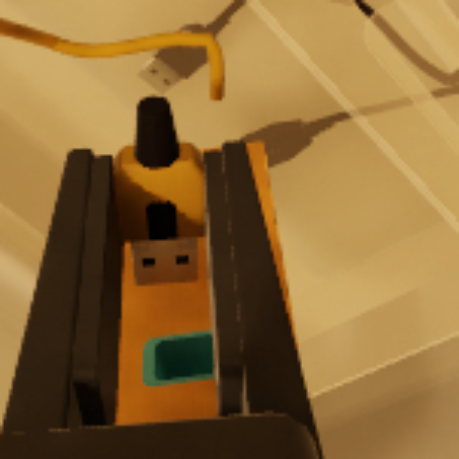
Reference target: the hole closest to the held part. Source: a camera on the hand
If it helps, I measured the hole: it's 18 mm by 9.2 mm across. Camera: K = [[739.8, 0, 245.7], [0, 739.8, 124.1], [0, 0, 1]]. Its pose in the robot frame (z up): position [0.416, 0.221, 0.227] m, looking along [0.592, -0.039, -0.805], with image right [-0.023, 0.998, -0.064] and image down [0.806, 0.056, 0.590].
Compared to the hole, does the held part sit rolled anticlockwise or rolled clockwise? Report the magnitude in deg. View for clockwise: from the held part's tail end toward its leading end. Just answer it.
1.5° anticlockwise

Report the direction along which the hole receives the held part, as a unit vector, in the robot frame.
[0.99, 0.13, 0.00]

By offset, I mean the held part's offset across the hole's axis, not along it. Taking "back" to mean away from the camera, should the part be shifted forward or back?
forward

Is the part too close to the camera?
No.

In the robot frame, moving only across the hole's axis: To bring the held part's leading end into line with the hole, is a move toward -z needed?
no

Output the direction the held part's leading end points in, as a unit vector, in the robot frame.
[1.00, 0.02, 0.00]

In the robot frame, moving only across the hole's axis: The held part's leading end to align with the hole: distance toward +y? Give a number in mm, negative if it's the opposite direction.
+4.6

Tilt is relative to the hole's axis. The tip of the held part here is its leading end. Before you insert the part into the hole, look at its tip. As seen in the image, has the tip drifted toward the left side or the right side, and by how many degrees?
The left side, 6.4 degrees

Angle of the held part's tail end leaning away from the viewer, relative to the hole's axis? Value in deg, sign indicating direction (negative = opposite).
-1.9

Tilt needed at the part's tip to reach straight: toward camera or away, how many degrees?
Toward, 1.9°
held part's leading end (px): [167, 275]
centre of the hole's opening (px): [199, 354]
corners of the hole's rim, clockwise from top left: [154, 341], [243, 329], [247, 368], [153, 381]
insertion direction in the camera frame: [0.11, 0.81, 0.58]
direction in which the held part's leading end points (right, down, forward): [-0.01, 0.81, 0.59]
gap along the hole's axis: 16.2 mm
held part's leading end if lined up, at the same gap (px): [187, 299]
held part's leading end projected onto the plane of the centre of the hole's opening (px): [180, 330]
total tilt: 6.6°
